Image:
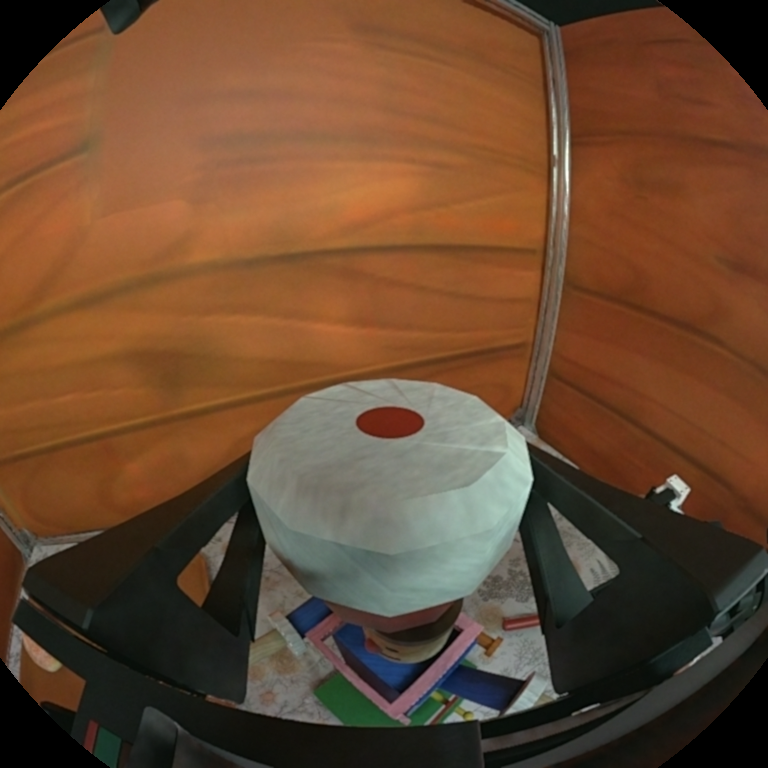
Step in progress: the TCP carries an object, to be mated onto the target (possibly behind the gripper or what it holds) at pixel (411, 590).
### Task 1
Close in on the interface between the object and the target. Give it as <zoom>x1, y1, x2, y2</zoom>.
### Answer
<zoom>220, 340, 590, 710</zoom>
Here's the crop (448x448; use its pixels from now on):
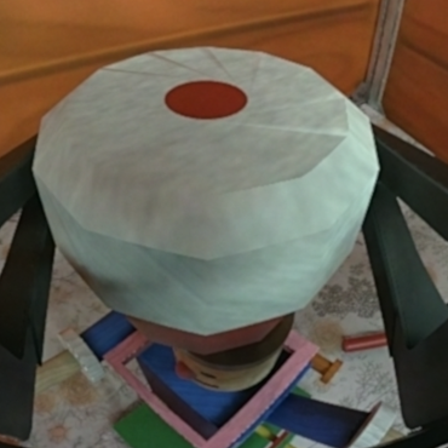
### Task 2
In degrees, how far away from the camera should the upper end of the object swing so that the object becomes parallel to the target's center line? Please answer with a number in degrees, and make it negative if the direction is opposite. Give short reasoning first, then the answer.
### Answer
If it were straight, the object would be seen about 30° from end-on
It's seen about 37° from end-on
Its upper end leans 37 - 30 = 7° farther from the camera, so its bottom points closer to the camera
So: -7
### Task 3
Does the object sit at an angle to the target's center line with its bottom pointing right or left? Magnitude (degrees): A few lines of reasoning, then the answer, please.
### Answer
Bottom at (204, 271)
50 mm back along its center line: (205, 136)
If it were straight, that would be at (205, 152)
The difference has a component of 1.3 px left
At about 4.54 px/mm, that's 1.3 / 4.54 = 0.3 mm
Its upper end leans asin(0.3 / 50) = 0° that way
So: 0 deg
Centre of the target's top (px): (232, 302)
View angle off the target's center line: 26 deg
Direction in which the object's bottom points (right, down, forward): [0.00, 0.93, 0.37]
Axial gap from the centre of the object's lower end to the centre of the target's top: 24.4 mm
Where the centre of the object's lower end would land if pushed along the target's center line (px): (204, 304)
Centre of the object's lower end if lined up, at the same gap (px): (236, 269)
